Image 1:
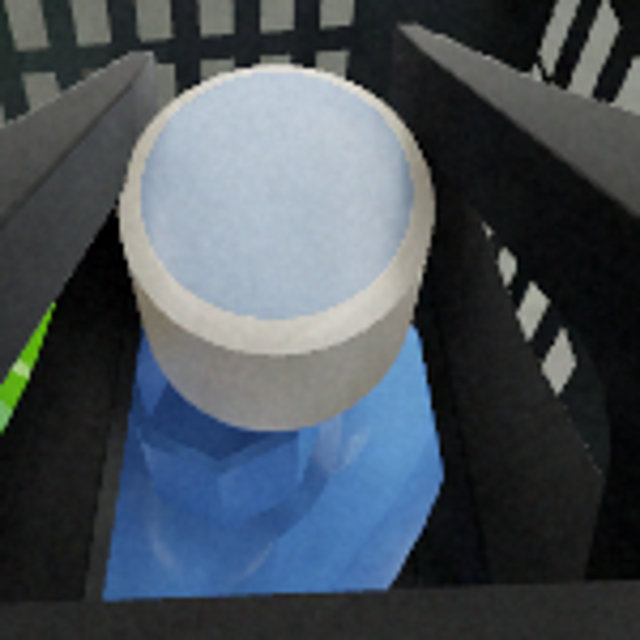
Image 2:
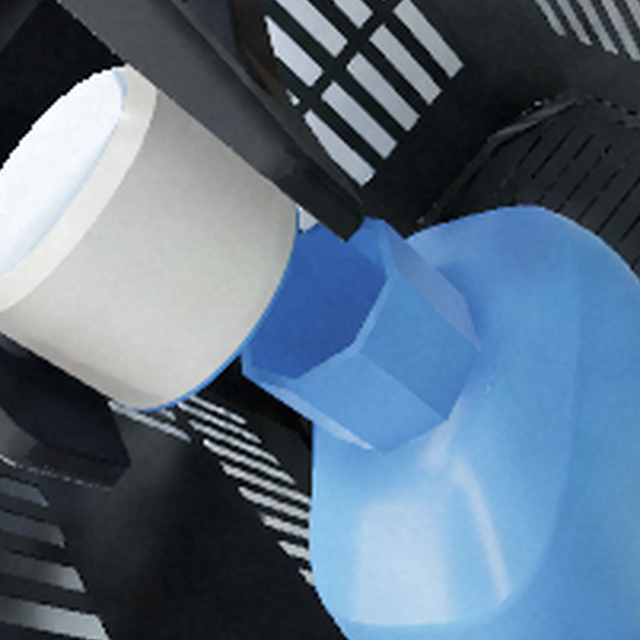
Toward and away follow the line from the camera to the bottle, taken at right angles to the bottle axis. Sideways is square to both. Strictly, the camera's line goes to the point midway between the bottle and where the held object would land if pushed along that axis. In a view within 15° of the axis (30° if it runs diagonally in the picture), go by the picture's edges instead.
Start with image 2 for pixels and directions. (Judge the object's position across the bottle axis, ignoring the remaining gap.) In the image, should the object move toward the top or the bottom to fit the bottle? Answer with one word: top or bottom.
top
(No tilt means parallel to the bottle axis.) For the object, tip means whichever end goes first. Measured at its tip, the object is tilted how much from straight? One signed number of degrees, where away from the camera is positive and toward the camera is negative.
-3°
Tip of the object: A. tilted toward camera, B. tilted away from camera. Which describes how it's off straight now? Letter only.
A
